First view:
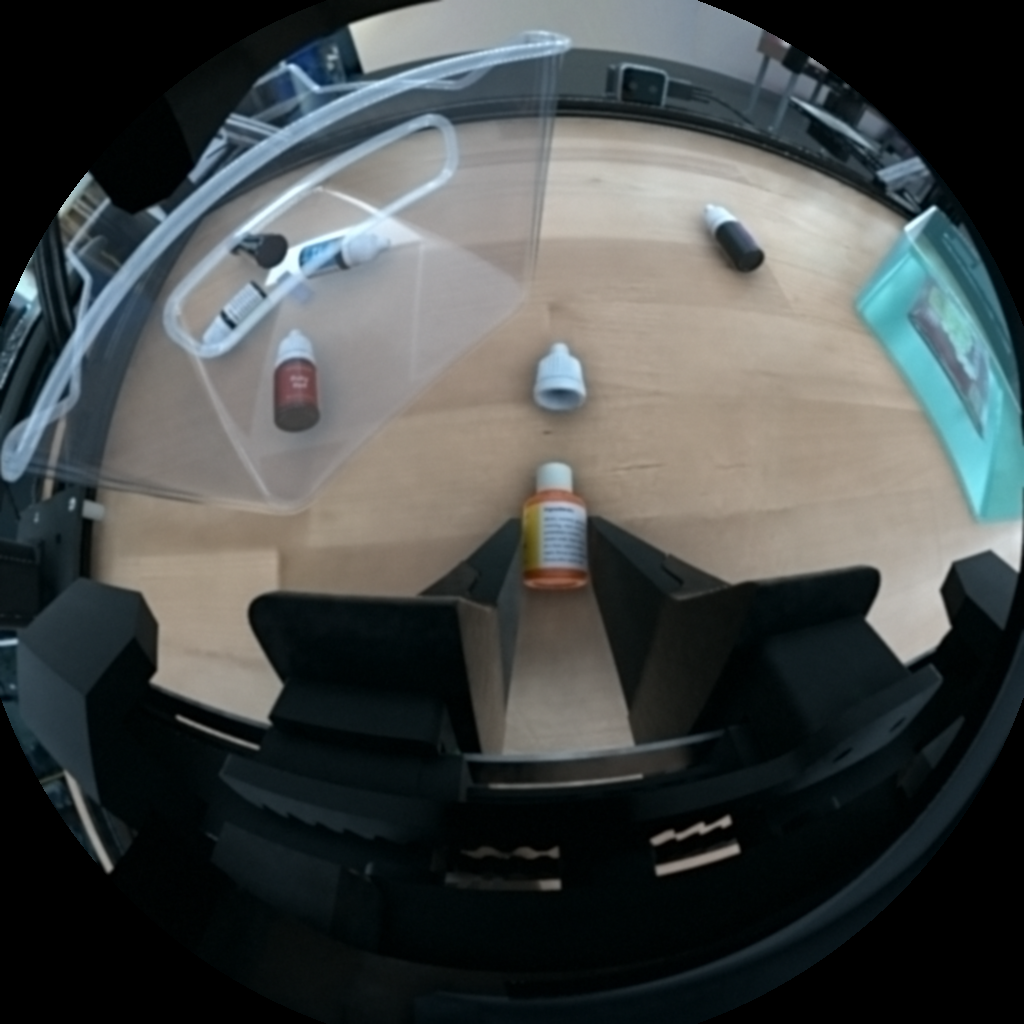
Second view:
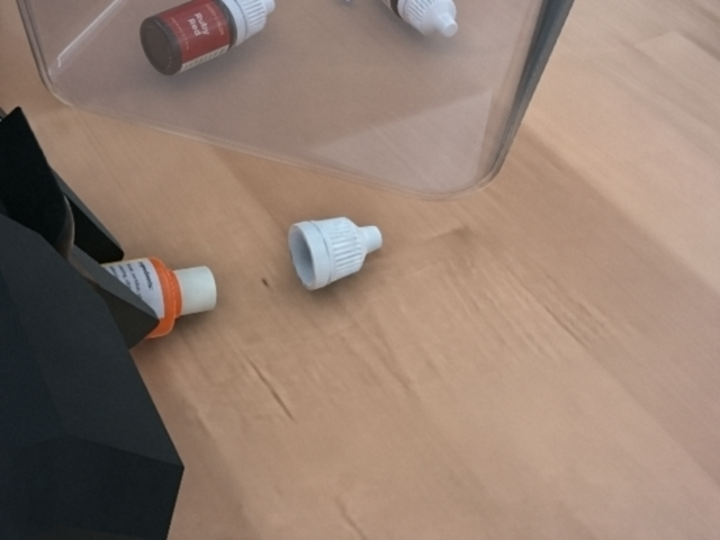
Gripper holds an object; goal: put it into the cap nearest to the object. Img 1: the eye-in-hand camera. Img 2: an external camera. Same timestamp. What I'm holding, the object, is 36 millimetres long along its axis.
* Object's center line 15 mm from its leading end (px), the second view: x=148, y=297
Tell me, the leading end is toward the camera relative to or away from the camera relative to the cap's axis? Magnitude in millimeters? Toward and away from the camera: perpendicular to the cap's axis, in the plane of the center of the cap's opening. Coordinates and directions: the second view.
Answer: Away, 3.4 mm
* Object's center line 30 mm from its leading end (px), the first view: x=554, y=563
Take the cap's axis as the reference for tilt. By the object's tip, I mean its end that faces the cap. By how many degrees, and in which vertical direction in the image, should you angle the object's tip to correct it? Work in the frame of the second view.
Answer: 6° up
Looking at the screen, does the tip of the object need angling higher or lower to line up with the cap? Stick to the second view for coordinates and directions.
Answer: Higher
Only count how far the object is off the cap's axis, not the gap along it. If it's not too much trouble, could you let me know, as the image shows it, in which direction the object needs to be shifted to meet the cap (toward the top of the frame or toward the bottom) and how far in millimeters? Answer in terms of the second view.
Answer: Toward the top of the frame, 1.0 mm
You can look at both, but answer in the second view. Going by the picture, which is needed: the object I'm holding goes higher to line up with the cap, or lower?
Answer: higher
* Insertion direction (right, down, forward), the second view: [0.89, -0.26, 0.37]
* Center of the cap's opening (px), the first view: x=559, y=399
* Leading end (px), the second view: x=207, y=287
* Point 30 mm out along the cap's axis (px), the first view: x=559, y=486
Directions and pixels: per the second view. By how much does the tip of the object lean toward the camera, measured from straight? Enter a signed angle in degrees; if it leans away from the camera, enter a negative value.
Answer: -9°
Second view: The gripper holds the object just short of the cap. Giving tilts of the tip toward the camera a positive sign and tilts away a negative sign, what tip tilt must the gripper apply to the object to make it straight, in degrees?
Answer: +9°
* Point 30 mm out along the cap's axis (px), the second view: x=186, y=289
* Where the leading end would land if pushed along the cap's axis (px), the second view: x=298, y=262
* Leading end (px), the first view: x=554, y=471
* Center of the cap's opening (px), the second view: x=301, y=257
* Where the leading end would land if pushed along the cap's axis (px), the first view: x=554, y=403
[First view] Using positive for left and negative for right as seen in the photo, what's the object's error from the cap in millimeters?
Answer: +1.7 mm
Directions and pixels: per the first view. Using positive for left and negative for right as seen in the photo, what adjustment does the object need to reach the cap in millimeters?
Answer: -1.7 mm
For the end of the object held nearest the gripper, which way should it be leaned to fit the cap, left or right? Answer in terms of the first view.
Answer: left
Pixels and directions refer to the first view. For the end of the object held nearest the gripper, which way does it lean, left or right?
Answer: right
